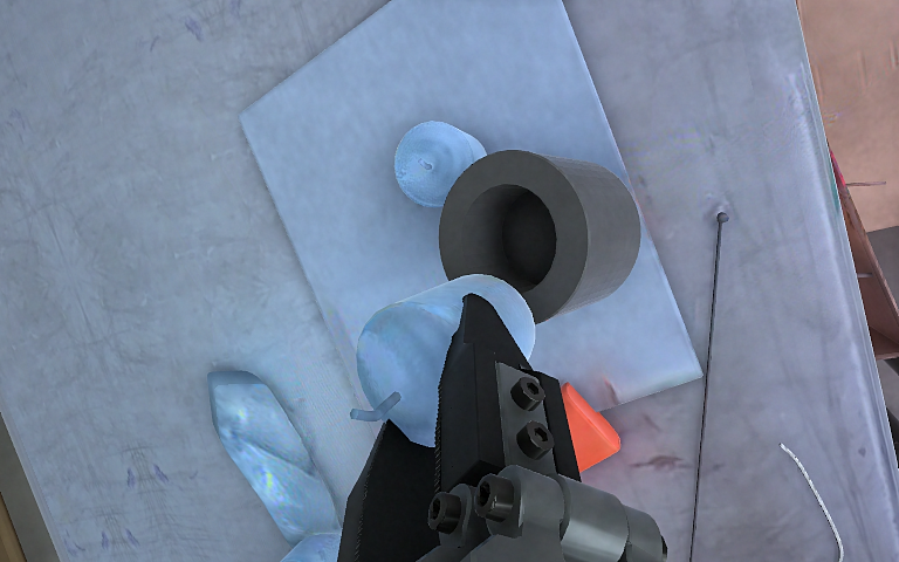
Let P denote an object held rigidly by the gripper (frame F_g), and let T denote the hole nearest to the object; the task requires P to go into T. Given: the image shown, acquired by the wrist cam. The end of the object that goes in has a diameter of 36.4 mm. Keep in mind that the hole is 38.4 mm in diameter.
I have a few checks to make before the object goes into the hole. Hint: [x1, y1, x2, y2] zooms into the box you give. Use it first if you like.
[160, 32, 690, 562]
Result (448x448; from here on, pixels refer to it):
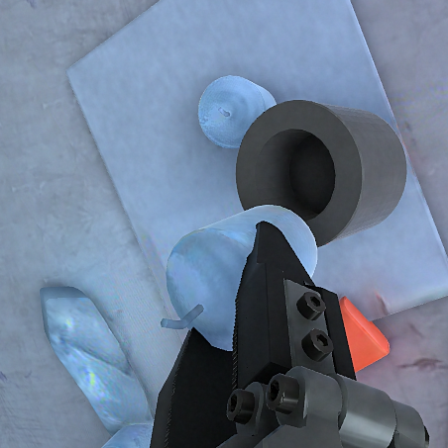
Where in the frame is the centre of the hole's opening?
[292, 176]
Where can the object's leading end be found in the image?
[275, 247]
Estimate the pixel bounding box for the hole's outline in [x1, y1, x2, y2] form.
[254, 128, 335, 223]
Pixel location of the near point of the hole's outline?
[334, 165]
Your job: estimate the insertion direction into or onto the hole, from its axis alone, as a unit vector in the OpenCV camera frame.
[0.62, -0.11, 0.78]
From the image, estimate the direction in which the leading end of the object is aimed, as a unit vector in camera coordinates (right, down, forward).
[0.48, -0.25, 0.84]
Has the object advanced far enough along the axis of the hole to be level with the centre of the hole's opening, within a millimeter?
No
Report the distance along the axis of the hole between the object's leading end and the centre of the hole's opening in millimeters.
23.9 mm
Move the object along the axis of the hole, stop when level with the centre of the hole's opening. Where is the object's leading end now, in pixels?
[308, 237]
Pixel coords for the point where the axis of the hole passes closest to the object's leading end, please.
[257, 179]
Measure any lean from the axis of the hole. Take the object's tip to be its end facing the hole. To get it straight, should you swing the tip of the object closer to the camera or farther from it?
closer
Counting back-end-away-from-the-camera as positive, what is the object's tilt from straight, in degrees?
-7 degrees
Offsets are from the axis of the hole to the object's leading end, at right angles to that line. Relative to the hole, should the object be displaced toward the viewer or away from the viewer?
Away from the viewer
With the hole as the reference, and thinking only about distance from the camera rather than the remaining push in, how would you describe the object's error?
Closer to the camera than the target
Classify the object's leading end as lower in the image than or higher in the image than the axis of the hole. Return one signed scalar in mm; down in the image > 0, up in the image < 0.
25.7
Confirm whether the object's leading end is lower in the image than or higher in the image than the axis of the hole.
Lower
